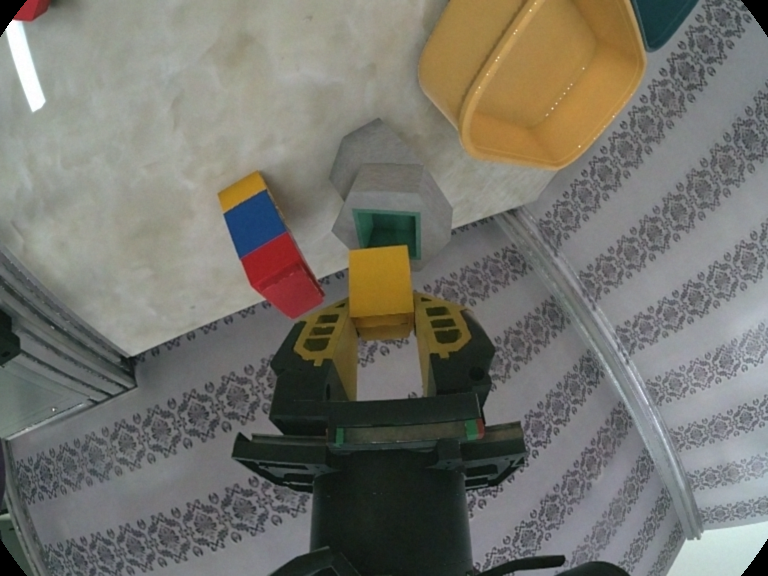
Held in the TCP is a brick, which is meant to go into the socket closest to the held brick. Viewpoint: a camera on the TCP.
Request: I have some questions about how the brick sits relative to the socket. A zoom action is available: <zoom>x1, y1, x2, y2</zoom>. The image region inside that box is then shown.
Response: <zoom>280, 130, 510, 360</zoom>
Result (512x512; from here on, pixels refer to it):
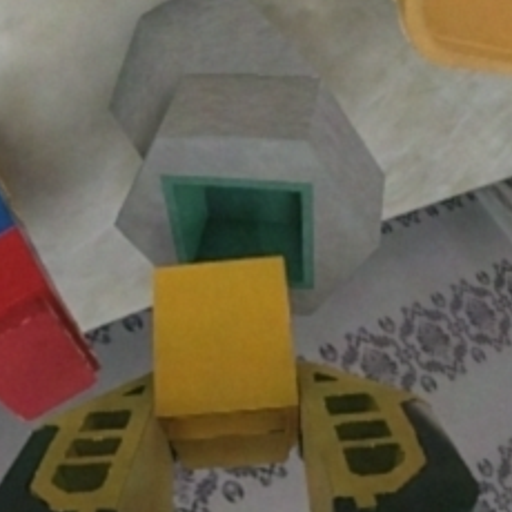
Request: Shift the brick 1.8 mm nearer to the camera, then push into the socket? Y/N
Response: No. That move goes the wrong way. Swing the brick's tail end 17° to the left and 9° nearer to the camera, pivoting on its leading end. Move the brick 1.8 mm further from the camera. Then push it straight in.
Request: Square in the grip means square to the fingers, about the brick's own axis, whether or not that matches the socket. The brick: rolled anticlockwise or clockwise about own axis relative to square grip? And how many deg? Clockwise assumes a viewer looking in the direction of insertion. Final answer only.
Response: 0°
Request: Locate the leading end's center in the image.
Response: (223, 293)
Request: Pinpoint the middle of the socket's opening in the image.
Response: (240, 234)
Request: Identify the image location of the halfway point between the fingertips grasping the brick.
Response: (231, 380)
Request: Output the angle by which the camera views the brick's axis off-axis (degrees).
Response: 61°
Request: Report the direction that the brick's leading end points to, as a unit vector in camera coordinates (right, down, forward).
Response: [-0.06, -0.91, 0.42]
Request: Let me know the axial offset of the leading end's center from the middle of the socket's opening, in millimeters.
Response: 24.4 mm
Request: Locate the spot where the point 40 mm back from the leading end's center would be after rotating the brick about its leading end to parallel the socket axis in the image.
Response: (186, 423)
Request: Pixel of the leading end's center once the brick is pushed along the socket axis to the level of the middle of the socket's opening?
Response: (241, 230)
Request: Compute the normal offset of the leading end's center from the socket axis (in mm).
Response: 1.8 mm
